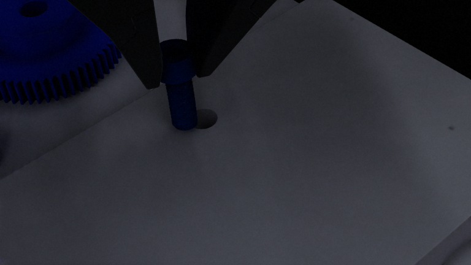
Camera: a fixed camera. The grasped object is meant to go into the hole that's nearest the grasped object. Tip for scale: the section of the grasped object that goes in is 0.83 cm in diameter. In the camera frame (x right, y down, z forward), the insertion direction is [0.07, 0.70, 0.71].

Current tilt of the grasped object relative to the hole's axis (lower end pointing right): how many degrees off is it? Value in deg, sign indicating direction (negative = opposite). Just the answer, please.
0

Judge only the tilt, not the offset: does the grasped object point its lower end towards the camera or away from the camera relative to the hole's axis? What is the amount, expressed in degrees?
Towards, 4 deg

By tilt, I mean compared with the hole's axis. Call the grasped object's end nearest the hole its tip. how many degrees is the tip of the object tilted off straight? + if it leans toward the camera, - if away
+4°

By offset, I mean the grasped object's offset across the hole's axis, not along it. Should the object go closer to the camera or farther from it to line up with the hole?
Farther

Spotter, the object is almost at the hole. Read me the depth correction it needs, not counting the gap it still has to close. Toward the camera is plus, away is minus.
-2.2 mm

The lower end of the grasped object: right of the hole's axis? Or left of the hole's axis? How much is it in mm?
Left, 5.8 mm
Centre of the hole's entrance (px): (202, 118)
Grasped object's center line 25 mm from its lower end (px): (174, 59)
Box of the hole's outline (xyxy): [188, 108, 216, 128]
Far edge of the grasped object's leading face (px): (183, 114)
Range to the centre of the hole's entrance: 24.5 cm
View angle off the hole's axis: 46 deg
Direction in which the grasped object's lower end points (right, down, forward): [0.08, 0.75, 0.66]
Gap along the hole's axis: 1.4 mm
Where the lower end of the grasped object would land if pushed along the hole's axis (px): (185, 125)
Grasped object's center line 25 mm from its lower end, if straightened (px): (175, 62)
